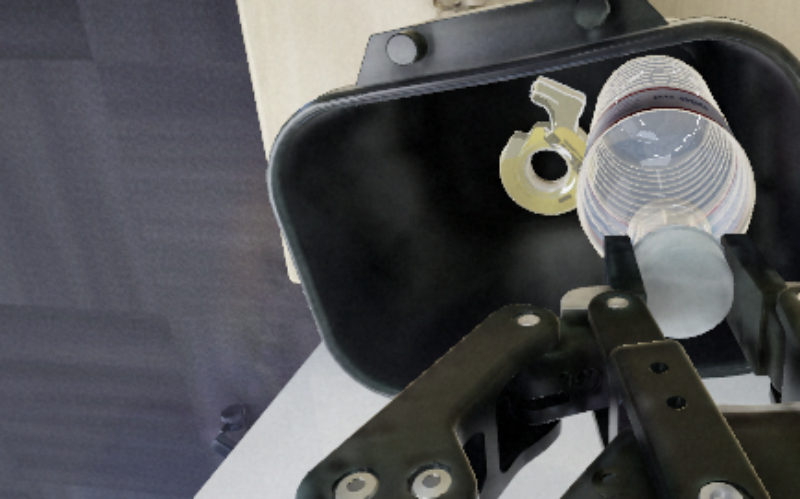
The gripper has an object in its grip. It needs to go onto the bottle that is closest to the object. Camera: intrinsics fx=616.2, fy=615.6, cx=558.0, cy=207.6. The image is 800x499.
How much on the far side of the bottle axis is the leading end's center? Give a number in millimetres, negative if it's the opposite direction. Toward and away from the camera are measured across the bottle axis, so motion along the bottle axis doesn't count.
-0.4
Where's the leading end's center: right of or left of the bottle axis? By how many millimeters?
right, 0.6 mm
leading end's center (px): [675, 273]
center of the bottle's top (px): [670, 255]
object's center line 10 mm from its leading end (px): [681, 291]
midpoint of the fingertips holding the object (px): [671, 266]
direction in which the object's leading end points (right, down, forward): [0.00, -0.36, 0.93]
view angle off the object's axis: 29°
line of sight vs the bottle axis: 27°
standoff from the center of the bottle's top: 11.7 mm
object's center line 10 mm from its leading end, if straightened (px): [677, 291]
